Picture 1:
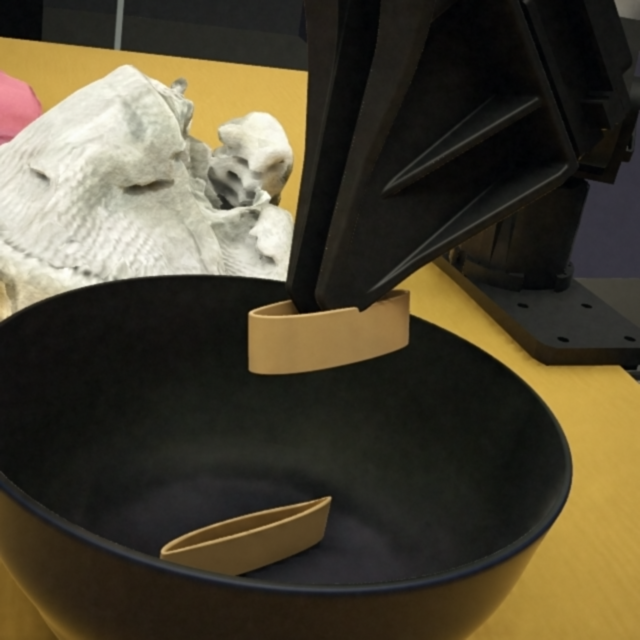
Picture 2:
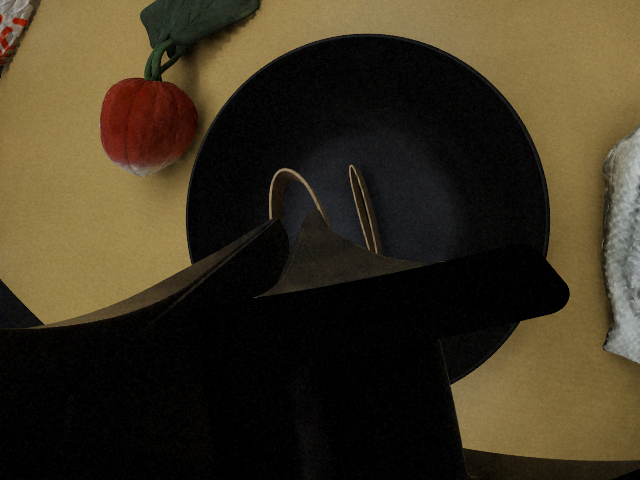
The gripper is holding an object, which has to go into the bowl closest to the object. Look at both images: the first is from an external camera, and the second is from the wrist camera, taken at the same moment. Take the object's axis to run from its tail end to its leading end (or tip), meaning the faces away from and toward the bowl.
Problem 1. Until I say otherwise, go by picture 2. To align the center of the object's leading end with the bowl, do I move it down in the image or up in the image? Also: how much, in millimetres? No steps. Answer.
Up, 11.0 mm

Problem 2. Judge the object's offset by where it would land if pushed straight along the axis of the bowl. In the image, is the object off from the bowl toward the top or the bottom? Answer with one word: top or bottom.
bottom

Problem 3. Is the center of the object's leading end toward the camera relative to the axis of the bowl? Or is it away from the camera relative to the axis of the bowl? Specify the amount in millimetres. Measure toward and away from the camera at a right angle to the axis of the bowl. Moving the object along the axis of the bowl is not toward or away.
Away, 9.2 mm

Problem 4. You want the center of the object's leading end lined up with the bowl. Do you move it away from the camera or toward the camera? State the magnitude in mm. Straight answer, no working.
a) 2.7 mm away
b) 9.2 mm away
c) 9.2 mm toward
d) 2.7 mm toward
c

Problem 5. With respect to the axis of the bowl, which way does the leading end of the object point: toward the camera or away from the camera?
Away

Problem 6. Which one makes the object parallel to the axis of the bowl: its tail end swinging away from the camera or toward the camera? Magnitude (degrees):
Away, 12°

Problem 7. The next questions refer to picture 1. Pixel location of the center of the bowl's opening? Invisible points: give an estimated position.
(273, 392)

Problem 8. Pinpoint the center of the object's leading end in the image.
(330, 357)

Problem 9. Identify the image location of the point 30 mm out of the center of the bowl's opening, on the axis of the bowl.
(288, 295)

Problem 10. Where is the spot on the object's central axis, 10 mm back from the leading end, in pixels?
(330, 322)

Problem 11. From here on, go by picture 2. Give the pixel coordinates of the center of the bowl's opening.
(342, 215)

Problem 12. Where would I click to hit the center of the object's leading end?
(309, 244)

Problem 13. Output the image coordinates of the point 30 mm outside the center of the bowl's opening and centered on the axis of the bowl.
(318, 212)

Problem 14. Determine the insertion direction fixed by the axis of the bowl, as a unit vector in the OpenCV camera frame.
[0.34, -0.04, 0.94]

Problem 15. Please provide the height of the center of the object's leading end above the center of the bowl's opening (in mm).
15.1 mm

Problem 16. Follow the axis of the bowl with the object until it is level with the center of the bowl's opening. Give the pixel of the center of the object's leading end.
(322, 242)

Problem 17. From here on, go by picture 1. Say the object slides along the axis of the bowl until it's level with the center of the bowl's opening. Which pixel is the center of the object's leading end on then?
(321, 405)
